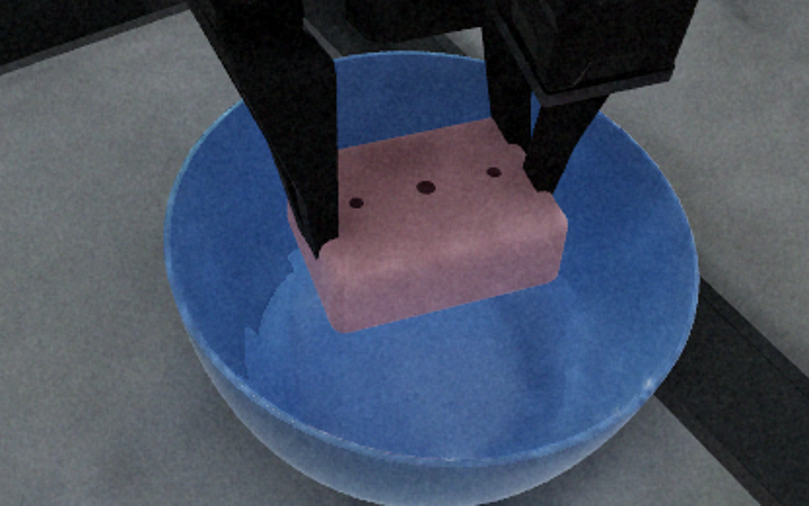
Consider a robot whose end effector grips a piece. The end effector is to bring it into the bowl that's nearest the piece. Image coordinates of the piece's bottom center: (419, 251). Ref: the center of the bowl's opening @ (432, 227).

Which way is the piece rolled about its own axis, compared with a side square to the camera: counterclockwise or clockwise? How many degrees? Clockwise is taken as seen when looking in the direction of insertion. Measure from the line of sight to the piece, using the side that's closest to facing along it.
25 deg counterclockwise
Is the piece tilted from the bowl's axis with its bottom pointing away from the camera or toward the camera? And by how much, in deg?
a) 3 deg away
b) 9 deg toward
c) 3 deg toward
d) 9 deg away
c
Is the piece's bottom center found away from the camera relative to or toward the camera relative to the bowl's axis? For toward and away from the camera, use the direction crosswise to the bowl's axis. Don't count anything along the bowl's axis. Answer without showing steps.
toward
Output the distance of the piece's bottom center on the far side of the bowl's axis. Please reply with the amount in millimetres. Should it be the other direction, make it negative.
-12.3
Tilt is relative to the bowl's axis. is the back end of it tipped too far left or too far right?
left
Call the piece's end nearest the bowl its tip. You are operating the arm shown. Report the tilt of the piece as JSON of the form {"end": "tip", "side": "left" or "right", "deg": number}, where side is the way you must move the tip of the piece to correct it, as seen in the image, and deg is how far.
{"end": "tip", "side": "left", "deg": 2}
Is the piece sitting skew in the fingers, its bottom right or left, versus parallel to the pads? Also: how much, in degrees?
0 deg
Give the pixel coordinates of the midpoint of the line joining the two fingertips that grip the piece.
(423, 244)
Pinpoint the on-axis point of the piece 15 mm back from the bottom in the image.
(423, 213)
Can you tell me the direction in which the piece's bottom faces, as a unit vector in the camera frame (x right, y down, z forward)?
[-0.04, 0.75, 0.66]
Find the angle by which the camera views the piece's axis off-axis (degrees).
43
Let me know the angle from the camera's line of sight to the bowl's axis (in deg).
41
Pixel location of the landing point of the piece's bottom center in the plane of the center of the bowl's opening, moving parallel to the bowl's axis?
(418, 259)
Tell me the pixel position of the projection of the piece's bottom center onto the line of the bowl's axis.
(433, 219)
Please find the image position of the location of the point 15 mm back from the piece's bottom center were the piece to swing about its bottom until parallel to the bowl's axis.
(425, 215)
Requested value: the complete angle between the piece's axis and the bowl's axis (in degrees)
4
